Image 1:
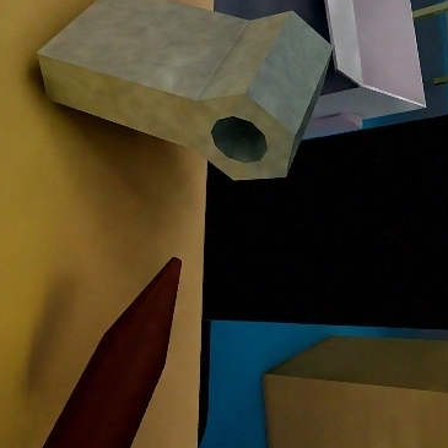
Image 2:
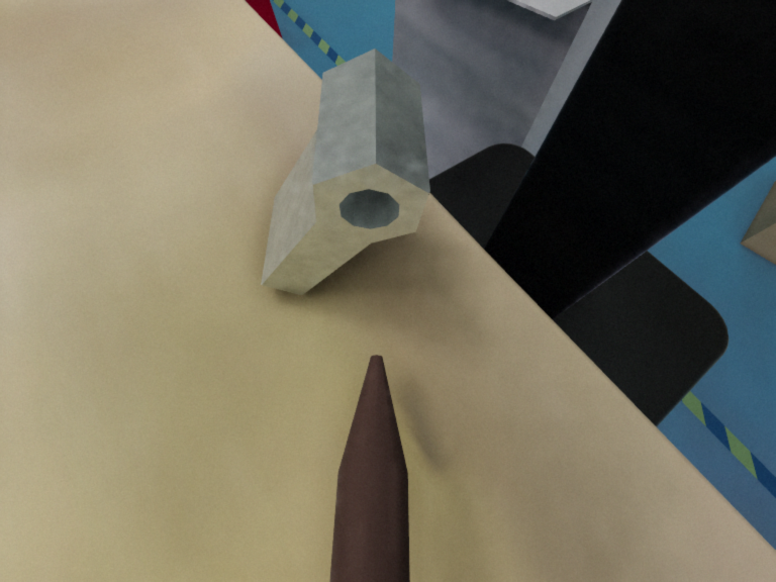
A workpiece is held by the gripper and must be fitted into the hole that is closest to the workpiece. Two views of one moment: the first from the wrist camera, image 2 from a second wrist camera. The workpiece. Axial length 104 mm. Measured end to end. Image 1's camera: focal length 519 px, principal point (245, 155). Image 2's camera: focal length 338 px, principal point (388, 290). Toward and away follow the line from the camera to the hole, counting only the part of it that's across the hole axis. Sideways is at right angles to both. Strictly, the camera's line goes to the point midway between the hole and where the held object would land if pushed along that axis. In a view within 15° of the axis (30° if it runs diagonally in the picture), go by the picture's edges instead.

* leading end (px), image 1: (176, 261)
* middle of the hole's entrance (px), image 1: (239, 140)
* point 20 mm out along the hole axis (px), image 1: (200, 213)
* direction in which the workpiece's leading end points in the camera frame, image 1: [0.27, -0.62, 0.74]
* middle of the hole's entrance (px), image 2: (369, 210)
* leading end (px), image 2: (376, 357)
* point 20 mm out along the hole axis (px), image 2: (369, 302)
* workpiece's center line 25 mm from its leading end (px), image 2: (371, 544)
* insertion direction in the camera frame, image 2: [-0.02, -0.90, 0.43]
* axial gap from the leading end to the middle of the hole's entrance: 29.5 mm
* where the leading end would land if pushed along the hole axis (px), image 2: (375, 214)
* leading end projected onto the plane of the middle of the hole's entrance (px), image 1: (237, 145)
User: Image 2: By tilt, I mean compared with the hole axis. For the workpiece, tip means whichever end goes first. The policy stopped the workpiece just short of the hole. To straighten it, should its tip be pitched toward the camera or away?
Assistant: Its tip should be pitched toward the camera.
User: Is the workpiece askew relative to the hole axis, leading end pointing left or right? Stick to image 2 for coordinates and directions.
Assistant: right
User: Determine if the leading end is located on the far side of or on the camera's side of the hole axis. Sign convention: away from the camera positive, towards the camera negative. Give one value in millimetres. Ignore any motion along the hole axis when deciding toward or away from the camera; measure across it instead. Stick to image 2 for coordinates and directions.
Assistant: 1.1
